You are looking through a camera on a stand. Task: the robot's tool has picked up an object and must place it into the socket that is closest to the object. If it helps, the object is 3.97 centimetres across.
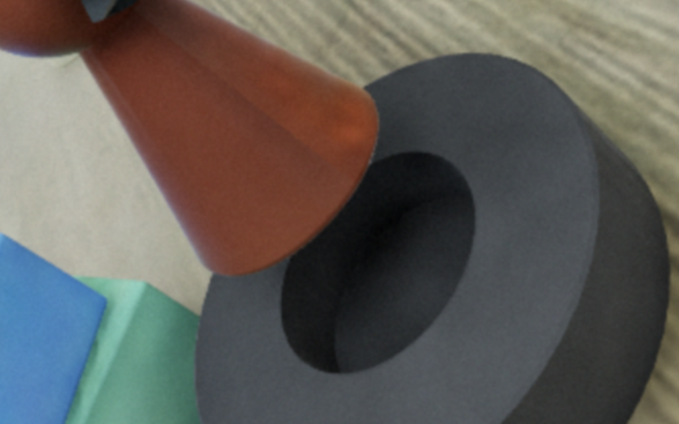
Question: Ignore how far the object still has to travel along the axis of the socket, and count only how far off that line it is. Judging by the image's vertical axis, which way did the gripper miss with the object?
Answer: Up
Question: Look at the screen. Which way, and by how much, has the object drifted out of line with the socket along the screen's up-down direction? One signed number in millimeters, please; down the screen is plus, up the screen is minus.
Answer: -1.5 mm
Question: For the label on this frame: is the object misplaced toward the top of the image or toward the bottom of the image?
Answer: Top
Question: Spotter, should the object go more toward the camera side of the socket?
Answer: Yes
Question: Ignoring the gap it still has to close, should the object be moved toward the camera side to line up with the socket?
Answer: Yes
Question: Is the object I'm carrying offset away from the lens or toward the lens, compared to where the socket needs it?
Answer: It's offset away from the lens.
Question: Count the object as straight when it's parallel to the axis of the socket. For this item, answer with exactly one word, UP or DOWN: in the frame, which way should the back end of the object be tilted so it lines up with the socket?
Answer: DOWN
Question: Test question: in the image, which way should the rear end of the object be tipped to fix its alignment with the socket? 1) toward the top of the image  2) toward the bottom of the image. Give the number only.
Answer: 2
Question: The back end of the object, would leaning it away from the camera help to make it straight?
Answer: No
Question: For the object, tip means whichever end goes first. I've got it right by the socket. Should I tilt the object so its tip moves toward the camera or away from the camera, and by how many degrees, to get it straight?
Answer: Tip away from the camera, 5°
